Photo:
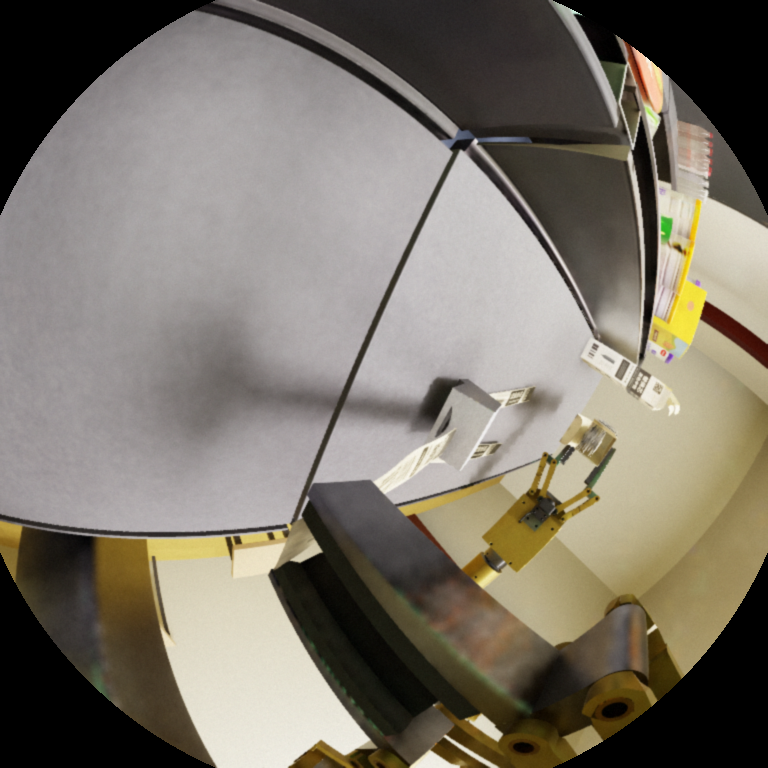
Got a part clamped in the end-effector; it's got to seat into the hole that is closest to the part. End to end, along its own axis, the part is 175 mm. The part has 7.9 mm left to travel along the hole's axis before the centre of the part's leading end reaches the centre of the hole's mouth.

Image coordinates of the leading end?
(450, 441)
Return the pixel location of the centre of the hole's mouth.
(445, 423)
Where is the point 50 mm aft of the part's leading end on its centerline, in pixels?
(429, 456)
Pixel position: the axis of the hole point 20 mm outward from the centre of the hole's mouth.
(436, 429)
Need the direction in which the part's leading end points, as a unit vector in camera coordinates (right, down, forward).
[0.47, -0.01, 0.88]
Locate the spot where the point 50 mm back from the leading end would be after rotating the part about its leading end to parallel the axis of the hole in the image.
(425, 461)
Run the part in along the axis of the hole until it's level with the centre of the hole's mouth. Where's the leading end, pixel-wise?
(453, 438)
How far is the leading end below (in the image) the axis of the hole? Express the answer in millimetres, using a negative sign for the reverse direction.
12.2
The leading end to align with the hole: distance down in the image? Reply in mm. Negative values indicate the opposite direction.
-12.2
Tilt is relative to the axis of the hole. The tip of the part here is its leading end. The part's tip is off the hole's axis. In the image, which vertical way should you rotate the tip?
Up
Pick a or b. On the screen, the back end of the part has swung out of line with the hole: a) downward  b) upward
b
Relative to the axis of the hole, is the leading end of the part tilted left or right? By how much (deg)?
Left, 3 deg
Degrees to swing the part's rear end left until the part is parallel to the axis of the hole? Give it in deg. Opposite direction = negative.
3
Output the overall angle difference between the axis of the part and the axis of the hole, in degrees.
6 deg
